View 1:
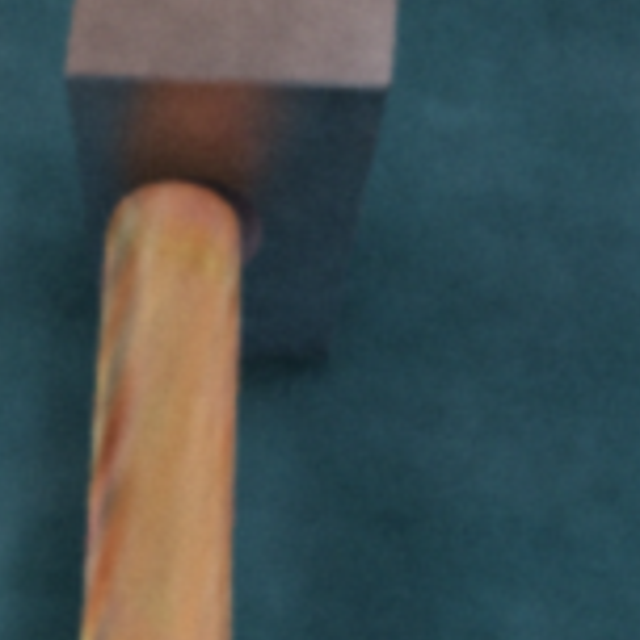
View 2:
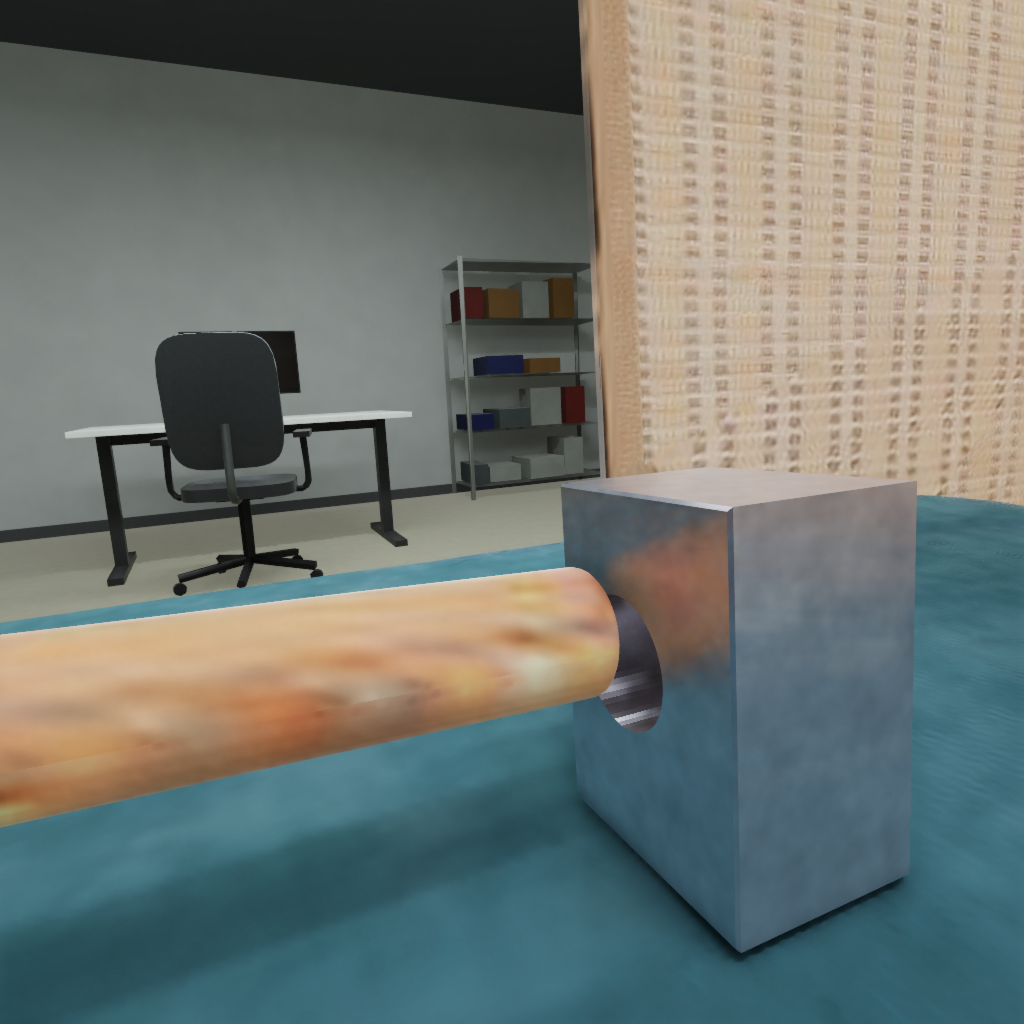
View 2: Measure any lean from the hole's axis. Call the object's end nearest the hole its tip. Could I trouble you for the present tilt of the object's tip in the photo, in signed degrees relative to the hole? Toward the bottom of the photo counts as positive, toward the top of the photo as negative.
+2°

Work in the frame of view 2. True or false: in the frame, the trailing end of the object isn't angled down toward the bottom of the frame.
True

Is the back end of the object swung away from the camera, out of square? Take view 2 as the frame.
No

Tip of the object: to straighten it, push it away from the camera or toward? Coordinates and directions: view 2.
Toward

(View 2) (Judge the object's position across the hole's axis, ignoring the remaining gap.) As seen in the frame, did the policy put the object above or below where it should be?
Above

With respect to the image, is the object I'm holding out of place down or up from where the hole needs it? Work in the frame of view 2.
up

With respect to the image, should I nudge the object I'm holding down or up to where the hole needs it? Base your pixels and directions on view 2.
down
